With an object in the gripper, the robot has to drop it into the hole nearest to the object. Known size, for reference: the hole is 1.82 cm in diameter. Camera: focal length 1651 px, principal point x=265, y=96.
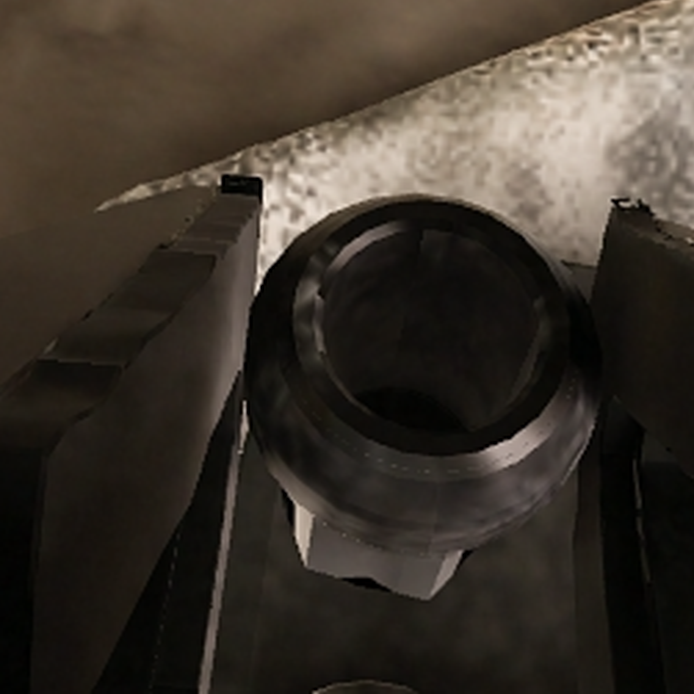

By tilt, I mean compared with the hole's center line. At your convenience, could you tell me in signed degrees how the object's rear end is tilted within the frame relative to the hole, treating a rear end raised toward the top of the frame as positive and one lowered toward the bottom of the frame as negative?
+13°
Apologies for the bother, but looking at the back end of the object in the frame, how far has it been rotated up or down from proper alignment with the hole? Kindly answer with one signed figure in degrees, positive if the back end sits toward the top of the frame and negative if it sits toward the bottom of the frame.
+13°
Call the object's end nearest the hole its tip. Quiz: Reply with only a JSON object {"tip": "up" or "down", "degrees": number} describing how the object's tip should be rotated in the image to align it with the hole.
{"tip": "up", "degrees": 13}
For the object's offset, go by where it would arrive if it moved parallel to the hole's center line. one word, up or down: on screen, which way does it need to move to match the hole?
up
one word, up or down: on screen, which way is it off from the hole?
down
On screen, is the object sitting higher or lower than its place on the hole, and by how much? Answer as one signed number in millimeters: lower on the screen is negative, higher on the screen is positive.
-2.6 mm
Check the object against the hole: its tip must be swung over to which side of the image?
Right
